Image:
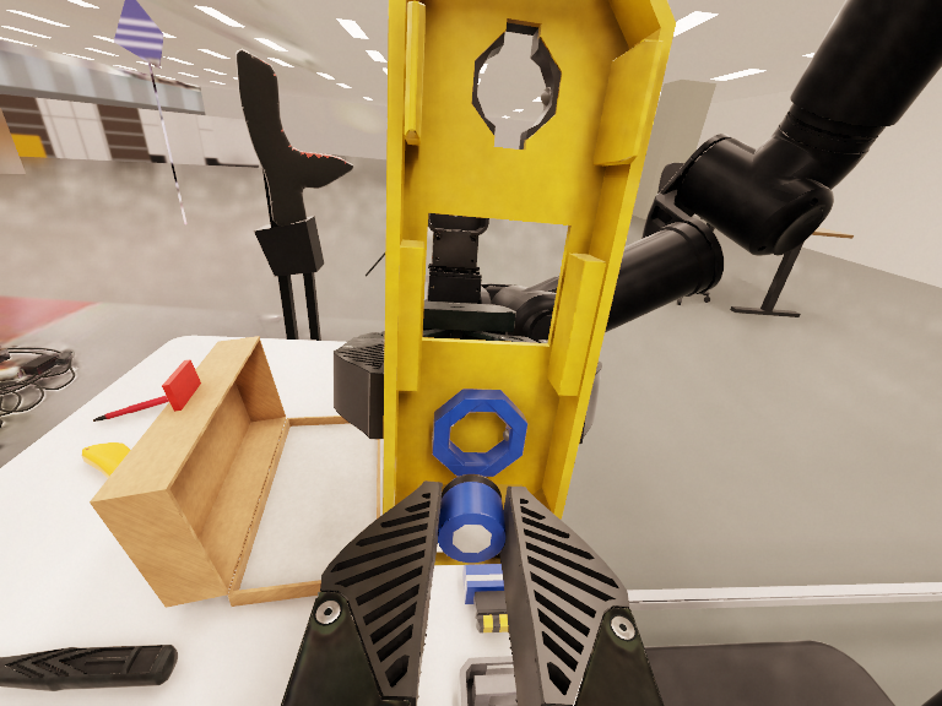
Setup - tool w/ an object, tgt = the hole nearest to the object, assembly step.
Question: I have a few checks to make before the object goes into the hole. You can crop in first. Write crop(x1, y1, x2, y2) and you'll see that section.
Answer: crop(350, 350, 580, 580)
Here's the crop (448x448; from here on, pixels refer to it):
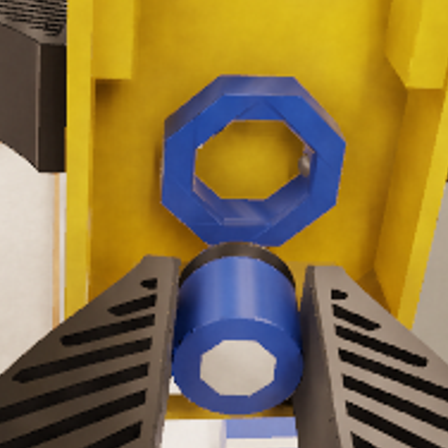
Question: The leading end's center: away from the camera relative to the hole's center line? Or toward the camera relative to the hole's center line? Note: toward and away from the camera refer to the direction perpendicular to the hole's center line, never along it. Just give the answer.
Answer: Away
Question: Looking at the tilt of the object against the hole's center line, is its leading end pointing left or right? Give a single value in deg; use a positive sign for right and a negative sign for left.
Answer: 5.6
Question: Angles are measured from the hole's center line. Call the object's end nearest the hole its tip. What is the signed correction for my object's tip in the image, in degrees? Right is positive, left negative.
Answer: -5.6°
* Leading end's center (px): (235, 282)
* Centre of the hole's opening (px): (252, 174)
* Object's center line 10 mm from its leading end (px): (236, 323)
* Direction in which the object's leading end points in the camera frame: [-0.02, -0.39, 0.92]
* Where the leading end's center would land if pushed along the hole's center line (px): (227, 227)
